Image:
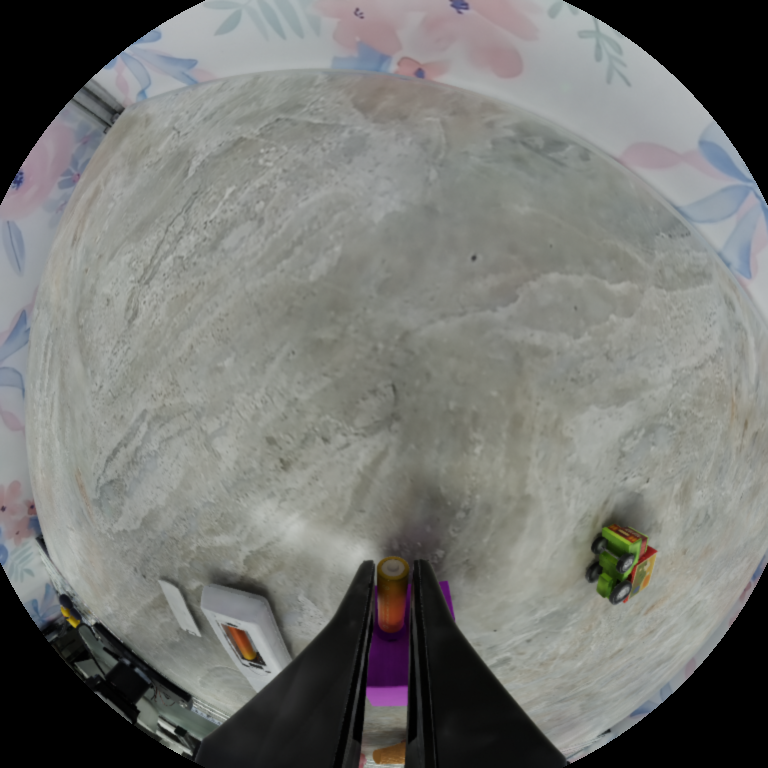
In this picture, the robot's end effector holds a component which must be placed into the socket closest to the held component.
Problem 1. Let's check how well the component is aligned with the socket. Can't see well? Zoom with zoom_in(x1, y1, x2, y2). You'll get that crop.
zoom_in(320, 550, 420, 650)
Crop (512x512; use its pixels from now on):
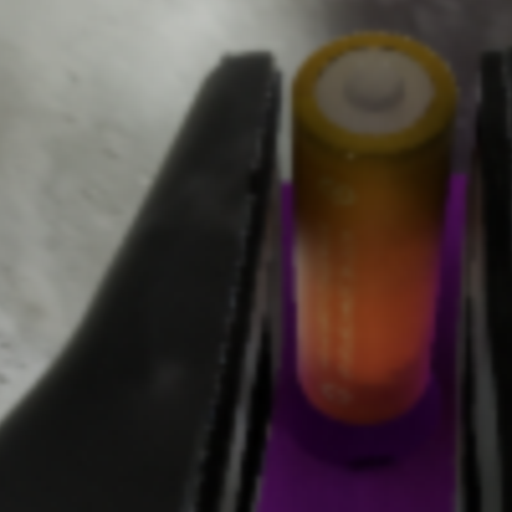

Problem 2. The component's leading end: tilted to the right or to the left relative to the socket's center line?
Left

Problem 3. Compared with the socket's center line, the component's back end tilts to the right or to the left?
Right

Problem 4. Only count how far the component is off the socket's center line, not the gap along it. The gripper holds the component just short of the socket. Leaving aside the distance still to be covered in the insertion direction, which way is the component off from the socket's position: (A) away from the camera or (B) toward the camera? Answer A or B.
A

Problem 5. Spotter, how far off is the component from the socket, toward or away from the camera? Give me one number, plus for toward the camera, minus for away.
-2 mm

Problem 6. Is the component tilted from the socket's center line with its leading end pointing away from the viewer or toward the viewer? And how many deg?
1° away
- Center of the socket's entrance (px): (361, 403)
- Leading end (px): (363, 376)
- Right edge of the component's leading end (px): (427, 370)
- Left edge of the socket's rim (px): (281, 411)
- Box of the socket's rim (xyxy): [280, 341, 441, 469]
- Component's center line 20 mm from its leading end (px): (368, 265)
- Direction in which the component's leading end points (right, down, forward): [0.00, 0.96, 0.29]
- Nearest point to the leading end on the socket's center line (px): (360, 395)
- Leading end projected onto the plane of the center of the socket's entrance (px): (364, 384)
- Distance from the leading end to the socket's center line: 0.2 cm
